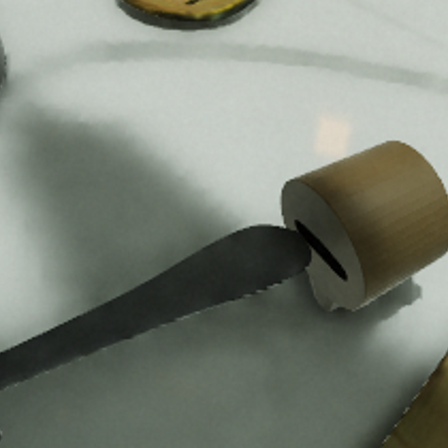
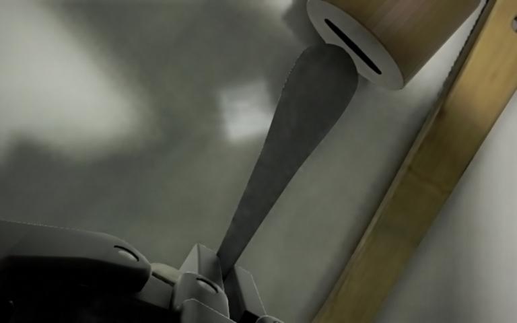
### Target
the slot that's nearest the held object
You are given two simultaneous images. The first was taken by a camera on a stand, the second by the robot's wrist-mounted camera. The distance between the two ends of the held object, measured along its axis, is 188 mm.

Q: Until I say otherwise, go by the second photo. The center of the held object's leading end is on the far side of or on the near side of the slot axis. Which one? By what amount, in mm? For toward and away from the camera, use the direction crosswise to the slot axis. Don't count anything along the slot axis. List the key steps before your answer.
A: The second photo: leading end at (341, 48), slot at (353, 46)
The first photo: leading end at (299, 236), slot at (320, 248)
Let g be the gap along the axis, d the offset away from the second photo's camera, and s the offset to the right in the second photo
s ≈ -2.5 mm
In the second photo it looks 3.0 mm out along the axis: 0.96 g + 0.29 d = 3.0
In the first photo it looks -6.0 mm across the axis (down is positive): 0.64 d + 0.77 s = -6.0
Solving: g = 5.0 mm, d = -6.4 mm
Answer: near side, 6.4 mm
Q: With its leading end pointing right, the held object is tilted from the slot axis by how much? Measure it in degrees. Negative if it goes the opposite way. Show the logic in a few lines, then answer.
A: Leading end at (341, 48)
50 mm back along its center line: (270, 176)
If it were straight, that would be at (239, 158)
The difference has a component of 33.7 px right
At about 3.11 px/mm, that's 33.7 / 3.11 = 10.8 mm
Its tail end leans asin(10.8 / 50) = 12° that way, so its leading end points left
Answer: -12
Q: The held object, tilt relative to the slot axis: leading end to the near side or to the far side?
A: far side
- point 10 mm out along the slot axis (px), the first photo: (292, 262)
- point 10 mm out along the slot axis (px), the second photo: (333, 68)
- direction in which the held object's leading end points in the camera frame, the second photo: [0.48, -0.85, 0.24]
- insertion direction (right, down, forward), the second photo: [0.68, -0.73, 0.00]
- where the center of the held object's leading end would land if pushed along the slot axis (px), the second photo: (351, 37)
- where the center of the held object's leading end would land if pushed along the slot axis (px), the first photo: (314, 229)
